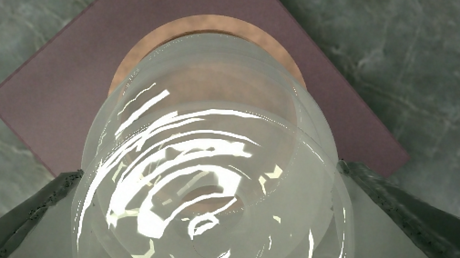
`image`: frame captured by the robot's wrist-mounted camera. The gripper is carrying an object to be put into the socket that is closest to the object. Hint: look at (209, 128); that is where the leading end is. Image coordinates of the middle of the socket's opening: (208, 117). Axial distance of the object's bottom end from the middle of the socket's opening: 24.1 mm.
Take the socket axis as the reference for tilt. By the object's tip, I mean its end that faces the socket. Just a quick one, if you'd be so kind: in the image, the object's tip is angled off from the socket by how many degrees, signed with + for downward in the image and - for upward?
-4°
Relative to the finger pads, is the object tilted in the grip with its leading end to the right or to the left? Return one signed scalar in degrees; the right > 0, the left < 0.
0
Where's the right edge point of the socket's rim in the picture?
(296, 117)
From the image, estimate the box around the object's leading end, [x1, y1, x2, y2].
[114, 32, 303, 218]
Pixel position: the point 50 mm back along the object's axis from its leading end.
(210, 163)
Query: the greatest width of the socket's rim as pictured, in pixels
177 px
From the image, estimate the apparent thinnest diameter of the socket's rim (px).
174 px
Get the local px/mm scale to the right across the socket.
2.5
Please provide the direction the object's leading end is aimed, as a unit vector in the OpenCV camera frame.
[-0.01, -0.19, 0.98]
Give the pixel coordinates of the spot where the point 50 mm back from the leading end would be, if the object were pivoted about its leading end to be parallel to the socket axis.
(210, 151)
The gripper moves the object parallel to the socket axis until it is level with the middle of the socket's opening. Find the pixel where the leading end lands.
(208, 119)
